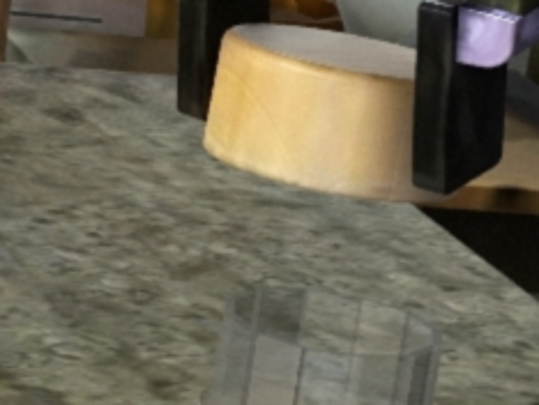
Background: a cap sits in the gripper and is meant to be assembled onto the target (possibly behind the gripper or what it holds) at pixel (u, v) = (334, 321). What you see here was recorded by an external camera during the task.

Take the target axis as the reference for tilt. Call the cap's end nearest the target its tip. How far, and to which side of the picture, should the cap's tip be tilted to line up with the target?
2° to the right
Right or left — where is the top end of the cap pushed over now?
It is pushed over to the right.
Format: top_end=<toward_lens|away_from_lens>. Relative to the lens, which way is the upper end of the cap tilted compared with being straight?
top_end=away_from_lens
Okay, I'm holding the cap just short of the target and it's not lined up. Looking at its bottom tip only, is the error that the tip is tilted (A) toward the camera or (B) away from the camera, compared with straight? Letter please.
A
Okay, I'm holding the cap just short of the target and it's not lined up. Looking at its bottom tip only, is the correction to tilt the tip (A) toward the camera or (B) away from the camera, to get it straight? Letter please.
B
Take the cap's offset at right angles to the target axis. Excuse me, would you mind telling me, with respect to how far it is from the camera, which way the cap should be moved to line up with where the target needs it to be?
Nearer the camera
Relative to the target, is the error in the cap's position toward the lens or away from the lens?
Away from the lens
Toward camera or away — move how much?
7 mm toward the camera.
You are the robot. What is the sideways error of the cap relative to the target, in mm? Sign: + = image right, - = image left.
-5 mm
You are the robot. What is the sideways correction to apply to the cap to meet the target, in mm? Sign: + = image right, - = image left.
+5 mm
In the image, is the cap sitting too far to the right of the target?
No
